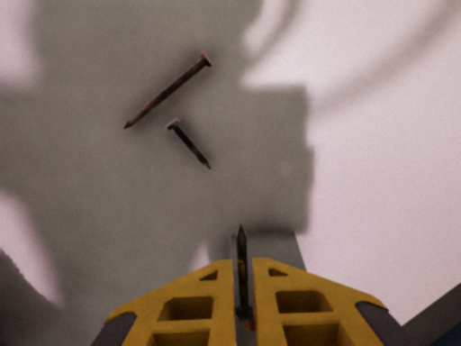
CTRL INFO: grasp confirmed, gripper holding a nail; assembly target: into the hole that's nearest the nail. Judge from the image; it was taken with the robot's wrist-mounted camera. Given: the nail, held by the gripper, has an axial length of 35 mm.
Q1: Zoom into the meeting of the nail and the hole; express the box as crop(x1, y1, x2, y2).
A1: crop(160, 196, 310, 346)
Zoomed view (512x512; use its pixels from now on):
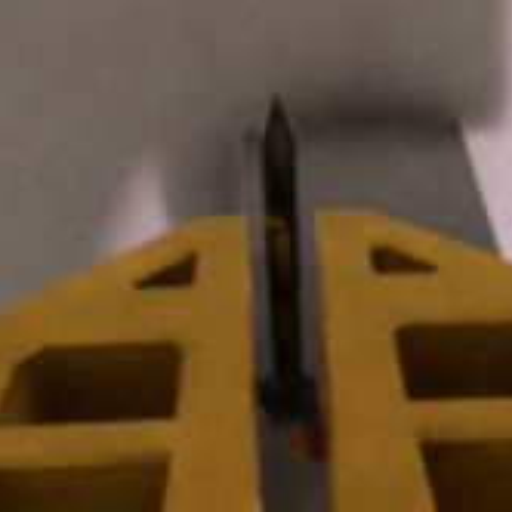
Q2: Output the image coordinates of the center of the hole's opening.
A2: (318, 430)
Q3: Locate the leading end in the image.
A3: (288, 405)
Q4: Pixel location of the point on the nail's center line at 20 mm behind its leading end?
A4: (281, 239)
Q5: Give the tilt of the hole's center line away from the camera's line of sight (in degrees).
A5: 40.6
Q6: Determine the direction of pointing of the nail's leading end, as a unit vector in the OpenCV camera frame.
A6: [0.05, 0.90, 0.44]
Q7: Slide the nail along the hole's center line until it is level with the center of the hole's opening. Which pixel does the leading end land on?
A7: (291, 448)
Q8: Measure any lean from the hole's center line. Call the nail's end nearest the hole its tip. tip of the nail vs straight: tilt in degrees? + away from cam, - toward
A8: +2.0°
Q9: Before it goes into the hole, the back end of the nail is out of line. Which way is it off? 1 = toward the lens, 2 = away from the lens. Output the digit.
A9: 1
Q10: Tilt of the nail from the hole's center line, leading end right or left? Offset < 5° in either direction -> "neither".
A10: neither
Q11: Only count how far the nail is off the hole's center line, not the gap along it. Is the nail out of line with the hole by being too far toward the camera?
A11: Yes
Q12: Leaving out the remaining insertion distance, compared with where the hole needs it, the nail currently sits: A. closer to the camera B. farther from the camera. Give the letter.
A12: A
